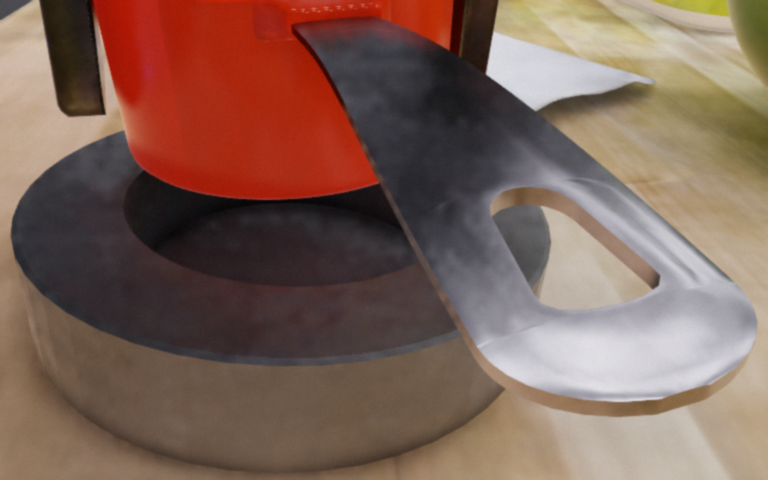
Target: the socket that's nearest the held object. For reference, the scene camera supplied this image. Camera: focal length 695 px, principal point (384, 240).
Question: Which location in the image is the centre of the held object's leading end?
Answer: (290, 134)
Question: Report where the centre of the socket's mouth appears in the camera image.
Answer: (295, 195)
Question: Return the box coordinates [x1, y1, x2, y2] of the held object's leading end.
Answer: [132, 86, 441, 203]
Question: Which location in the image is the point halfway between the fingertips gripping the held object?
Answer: (280, 98)
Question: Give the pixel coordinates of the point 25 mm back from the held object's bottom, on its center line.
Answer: (279, 2)
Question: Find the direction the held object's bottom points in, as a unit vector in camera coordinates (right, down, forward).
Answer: [0.00, 0.86, 0.50]
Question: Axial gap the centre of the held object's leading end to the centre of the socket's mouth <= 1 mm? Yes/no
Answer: No
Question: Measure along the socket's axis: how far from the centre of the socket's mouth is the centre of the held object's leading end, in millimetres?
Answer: 11.2 mm
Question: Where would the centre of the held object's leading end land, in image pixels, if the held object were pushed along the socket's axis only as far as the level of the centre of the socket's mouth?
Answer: (289, 185)
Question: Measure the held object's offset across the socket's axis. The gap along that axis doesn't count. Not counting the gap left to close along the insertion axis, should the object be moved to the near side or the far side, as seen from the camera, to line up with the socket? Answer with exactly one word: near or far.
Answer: near
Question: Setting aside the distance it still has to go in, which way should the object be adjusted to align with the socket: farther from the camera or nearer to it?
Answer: Nearer
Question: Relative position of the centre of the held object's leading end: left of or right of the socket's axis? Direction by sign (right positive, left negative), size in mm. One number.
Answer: -1.2
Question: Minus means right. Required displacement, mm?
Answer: -1.2 mm
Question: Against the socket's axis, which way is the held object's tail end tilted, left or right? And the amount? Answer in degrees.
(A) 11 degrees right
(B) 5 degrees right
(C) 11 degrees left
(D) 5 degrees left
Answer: D
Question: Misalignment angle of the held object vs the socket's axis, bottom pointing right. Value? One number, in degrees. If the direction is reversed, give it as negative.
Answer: 5
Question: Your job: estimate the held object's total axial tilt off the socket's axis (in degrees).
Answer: 5 degrees
